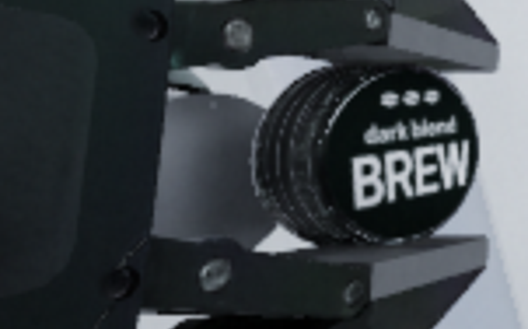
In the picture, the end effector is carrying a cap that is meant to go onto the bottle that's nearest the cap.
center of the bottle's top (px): [211, 178]
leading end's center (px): [347, 153]
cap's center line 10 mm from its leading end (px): [382, 153]
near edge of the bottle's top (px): [98, 182]
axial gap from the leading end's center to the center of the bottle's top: 14.5 mm
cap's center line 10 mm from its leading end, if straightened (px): [385, 152]
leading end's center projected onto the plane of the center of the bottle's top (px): [294, 154]
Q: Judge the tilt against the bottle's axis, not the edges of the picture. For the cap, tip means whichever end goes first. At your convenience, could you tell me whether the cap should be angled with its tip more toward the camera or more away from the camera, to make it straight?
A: Toward
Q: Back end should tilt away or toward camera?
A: away
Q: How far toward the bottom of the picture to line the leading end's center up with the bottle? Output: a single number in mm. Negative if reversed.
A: 4.7
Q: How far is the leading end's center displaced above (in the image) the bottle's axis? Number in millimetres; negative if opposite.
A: 4.7
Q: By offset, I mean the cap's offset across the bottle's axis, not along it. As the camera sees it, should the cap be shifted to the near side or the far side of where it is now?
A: the near side
